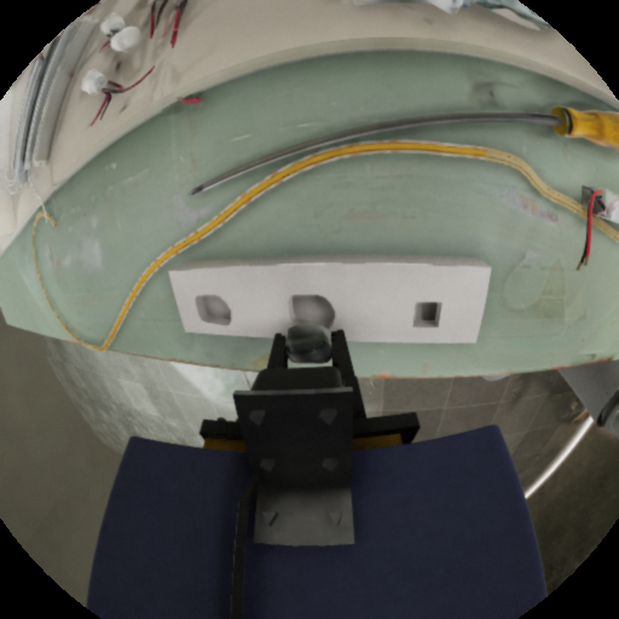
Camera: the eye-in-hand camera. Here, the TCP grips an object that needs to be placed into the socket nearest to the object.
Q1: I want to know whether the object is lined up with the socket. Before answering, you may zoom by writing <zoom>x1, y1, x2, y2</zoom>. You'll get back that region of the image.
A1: <zoom>240, 260, 370, 390</zoom>
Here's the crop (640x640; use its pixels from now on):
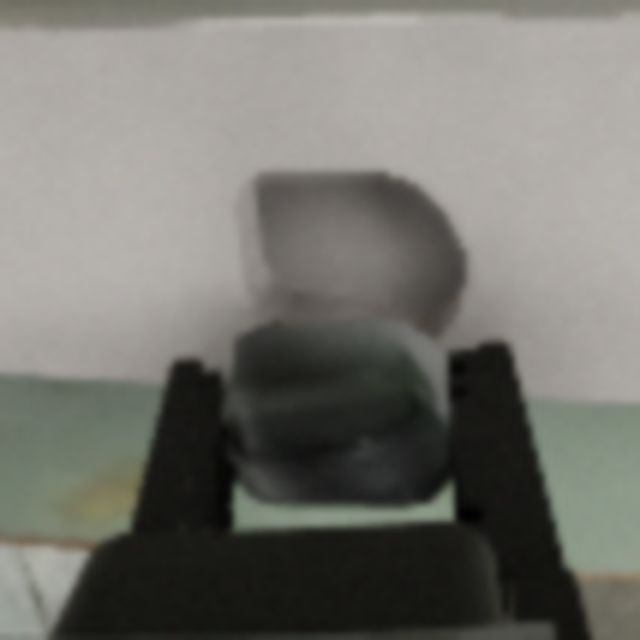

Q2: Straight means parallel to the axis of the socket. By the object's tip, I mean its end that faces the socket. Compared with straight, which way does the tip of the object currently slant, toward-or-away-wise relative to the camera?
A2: Toward the camera

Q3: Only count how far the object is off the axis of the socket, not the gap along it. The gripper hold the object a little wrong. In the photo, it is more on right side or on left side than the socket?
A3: Right side

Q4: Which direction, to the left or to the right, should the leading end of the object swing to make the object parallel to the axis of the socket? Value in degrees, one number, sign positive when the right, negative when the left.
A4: +14

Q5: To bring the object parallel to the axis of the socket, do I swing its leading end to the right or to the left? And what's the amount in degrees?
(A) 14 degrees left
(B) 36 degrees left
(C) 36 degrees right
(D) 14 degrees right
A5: D

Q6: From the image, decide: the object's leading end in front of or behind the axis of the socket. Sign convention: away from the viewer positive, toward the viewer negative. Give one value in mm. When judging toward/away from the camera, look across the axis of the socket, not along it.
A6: +13.0

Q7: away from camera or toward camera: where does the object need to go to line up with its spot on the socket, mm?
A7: toward camera, 13.0 mm

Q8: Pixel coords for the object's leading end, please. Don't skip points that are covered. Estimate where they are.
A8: (346, 378)

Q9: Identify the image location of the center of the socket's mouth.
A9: (351, 259)

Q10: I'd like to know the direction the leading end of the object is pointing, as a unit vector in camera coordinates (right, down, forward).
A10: [0.00, -0.57, 0.82]

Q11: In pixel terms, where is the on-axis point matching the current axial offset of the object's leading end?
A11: (343, 279)

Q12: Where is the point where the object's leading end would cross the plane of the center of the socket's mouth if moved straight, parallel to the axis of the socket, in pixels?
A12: (354, 356)

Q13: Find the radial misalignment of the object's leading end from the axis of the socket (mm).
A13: 13.9 mm
